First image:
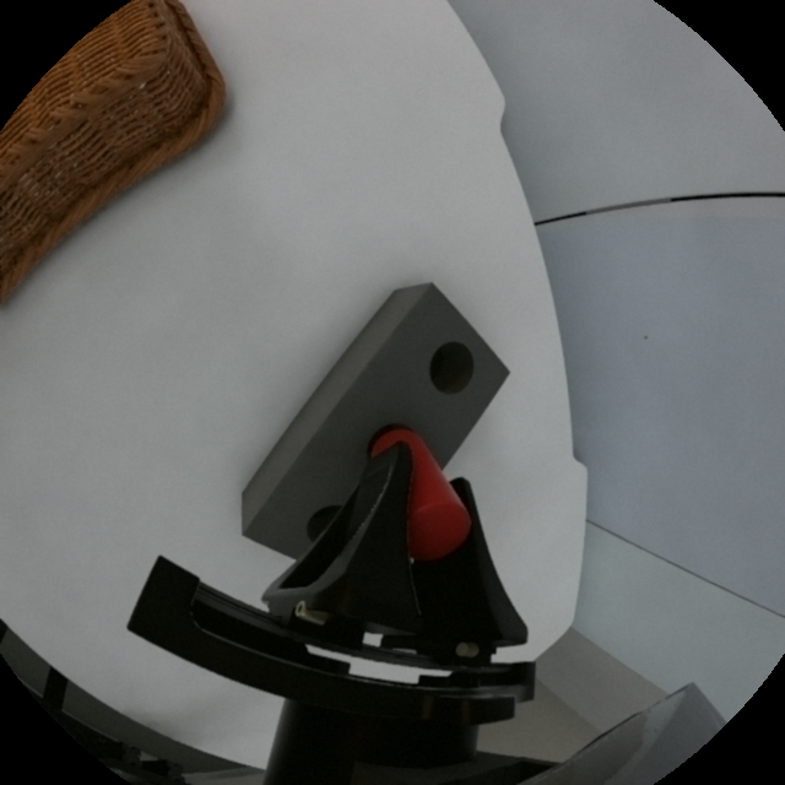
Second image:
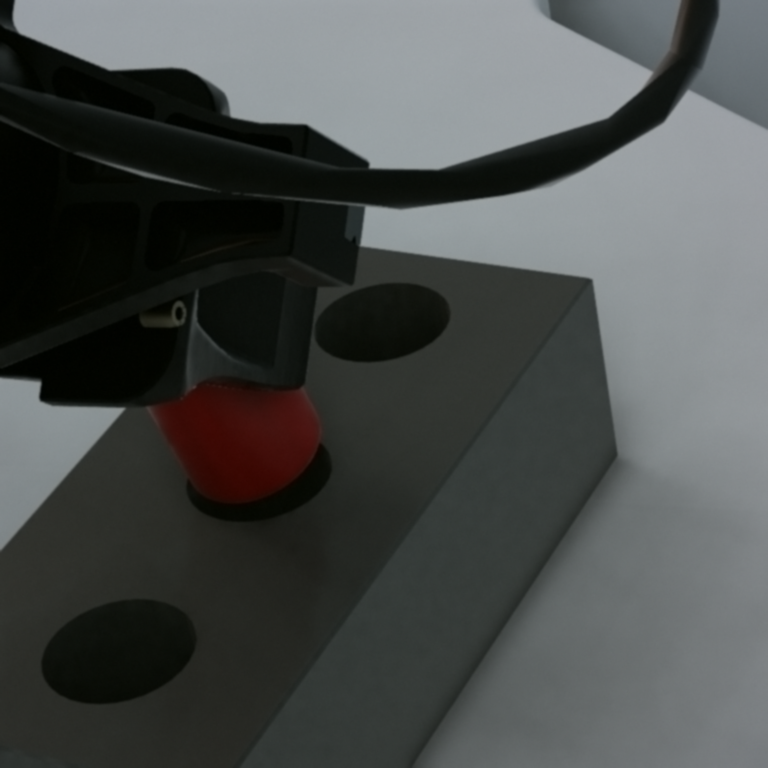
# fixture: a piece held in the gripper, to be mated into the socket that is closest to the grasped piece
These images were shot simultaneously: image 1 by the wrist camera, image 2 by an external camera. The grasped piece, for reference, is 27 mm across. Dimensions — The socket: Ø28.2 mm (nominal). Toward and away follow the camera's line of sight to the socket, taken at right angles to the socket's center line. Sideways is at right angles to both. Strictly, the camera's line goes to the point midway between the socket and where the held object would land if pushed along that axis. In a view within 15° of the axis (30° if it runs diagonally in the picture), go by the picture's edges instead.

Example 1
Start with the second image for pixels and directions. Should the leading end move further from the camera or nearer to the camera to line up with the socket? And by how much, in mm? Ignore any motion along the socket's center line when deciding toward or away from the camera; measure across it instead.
further, 0.2 mm

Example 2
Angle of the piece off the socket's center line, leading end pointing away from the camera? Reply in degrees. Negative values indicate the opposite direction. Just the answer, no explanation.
6

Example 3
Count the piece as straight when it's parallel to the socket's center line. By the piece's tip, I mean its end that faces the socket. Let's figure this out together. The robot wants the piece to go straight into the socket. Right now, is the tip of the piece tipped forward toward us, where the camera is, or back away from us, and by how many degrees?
Back away from us, 6 degrees.

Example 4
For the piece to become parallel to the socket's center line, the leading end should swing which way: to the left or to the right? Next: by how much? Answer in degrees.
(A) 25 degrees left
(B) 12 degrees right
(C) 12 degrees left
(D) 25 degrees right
C

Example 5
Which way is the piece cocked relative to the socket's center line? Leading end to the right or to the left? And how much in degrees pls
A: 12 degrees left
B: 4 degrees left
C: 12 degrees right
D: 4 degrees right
C
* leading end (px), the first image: (398, 453)
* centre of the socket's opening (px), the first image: (392, 449)
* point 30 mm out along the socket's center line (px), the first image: (421, 474)
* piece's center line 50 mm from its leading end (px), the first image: (426, 517)
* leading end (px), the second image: (256, 452)
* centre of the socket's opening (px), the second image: (259, 475)
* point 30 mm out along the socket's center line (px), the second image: (229, 347)
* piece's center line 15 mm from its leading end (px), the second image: (226, 398)
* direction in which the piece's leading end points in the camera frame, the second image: [0.35, 0.68, 0.65]
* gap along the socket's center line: 5.5 mm
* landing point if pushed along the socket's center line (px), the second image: (261, 475)
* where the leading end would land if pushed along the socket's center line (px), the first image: (393, 450)

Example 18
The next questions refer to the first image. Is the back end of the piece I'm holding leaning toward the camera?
Yes.
